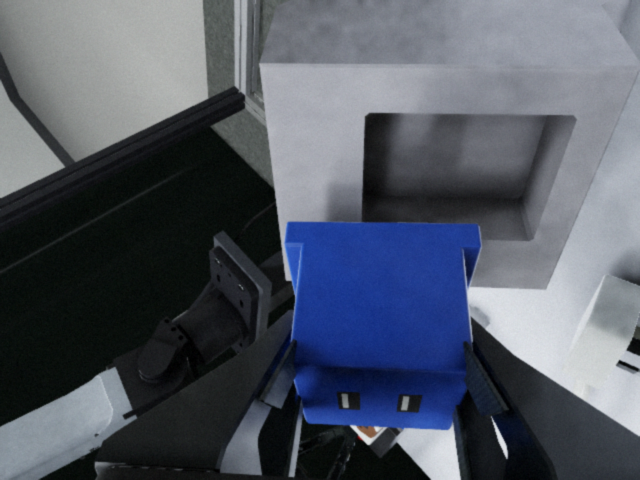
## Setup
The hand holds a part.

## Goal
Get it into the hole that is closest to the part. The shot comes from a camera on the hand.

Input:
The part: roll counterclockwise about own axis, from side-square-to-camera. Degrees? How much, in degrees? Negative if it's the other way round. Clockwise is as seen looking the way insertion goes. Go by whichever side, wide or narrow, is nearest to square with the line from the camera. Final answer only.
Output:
-1
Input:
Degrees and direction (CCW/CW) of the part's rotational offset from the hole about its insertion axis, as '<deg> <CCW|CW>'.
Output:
2 CCW
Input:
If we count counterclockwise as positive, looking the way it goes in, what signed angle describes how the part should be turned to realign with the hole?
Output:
-2°
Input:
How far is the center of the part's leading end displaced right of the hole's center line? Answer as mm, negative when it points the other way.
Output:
-24.9
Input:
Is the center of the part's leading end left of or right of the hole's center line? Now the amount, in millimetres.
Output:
left, 24.9 mm
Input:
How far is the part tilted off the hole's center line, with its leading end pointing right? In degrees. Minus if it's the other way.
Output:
+1
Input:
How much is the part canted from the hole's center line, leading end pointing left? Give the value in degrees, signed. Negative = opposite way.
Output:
-1
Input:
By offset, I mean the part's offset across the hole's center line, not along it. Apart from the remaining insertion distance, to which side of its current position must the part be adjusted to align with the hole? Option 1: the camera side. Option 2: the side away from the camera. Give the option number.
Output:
1
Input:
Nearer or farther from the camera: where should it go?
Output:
nearer
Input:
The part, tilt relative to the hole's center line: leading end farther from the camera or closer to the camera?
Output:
closer
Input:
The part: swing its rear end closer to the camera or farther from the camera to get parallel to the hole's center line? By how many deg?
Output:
closer, 8 degrees
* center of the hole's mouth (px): [456, 183]
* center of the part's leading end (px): [379, 264]
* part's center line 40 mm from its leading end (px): [378, 387]
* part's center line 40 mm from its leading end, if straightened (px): [380, 378]
